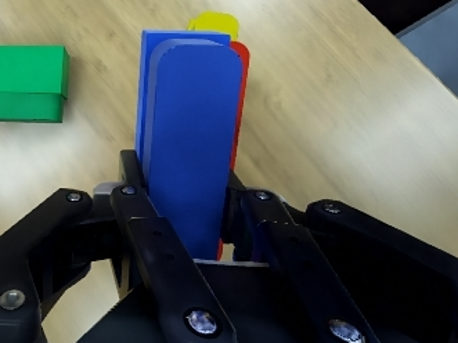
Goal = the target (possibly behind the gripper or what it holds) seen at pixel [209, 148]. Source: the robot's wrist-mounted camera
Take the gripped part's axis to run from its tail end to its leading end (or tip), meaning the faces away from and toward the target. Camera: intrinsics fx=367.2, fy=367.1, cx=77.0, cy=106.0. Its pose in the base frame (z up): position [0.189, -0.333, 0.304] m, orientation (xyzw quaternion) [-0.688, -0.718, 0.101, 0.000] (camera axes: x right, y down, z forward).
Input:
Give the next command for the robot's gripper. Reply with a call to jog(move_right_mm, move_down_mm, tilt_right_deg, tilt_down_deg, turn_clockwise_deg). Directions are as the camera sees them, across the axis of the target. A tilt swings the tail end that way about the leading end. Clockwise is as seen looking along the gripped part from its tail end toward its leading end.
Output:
jog(25.4, -9.8, -3, -24, 8)
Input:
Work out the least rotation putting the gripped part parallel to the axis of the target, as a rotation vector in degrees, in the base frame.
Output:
[5, -24, 0]
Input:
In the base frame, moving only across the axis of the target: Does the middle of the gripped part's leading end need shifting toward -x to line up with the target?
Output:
Yes
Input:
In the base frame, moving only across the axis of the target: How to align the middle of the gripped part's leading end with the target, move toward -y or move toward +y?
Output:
+y
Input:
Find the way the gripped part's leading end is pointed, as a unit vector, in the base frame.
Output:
[-0.40, -0.08, -0.91]
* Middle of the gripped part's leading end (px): [167, 167]
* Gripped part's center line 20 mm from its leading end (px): [174, 188]
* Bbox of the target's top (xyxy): [167, 38, 249, 266]
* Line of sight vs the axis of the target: 11.8 degrees
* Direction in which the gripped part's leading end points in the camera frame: [0.07, -0.27, 0.96]
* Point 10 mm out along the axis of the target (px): [213, 147]
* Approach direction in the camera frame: [0.14, 0.15, 0.98]
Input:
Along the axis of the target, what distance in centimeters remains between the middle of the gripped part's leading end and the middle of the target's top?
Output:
Unclear from nearly end-on: roughly 1 to 3.3 cm. A side view would help.
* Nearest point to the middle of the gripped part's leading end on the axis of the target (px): [222, 146]
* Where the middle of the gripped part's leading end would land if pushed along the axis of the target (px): [161, 166]
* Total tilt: 24.2 degrees
